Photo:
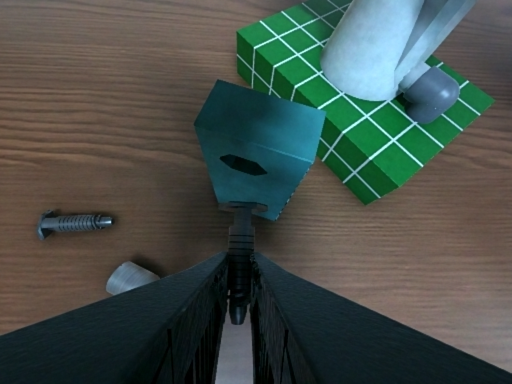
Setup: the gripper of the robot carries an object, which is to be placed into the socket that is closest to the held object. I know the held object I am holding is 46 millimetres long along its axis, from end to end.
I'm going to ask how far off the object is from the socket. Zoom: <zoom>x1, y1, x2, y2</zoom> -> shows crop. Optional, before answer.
<zoom>80, 120, 310, 350</zoom>
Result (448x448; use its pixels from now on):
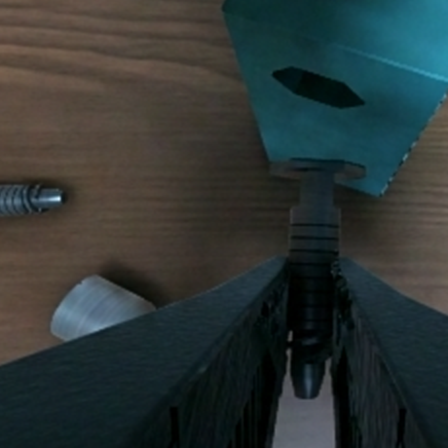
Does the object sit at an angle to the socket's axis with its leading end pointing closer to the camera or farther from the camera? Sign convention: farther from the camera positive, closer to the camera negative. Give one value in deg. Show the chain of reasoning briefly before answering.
If it were straight, the object would be seen about 73° from end-on
It's seen about 78° from end-on
Its back end leans 78 - 73 = 5° farther from the camera, so its leading end points closer to the camera
So: -5
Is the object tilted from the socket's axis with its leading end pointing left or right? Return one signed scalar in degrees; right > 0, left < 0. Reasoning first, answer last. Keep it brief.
Leading end at (318, 163)
30 mm back along its center line: (311, 306)
If it were straight, that would be at (268, 300)
The difference has a component of 42.9 px right
At about 4.96 px/mm, that's 42.9 / 4.96 = 8.6 mm
Its back end leans asin(8.6 / 30) = 17° that way, so its leading end points left
So: -17
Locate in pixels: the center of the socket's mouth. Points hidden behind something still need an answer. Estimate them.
(317, 88)
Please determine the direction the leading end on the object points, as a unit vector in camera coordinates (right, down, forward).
[0.03, -0.96, 0.27]
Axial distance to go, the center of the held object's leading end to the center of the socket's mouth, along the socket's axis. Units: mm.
17.6 mm
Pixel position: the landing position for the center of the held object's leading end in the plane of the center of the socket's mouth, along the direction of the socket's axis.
(342, 97)
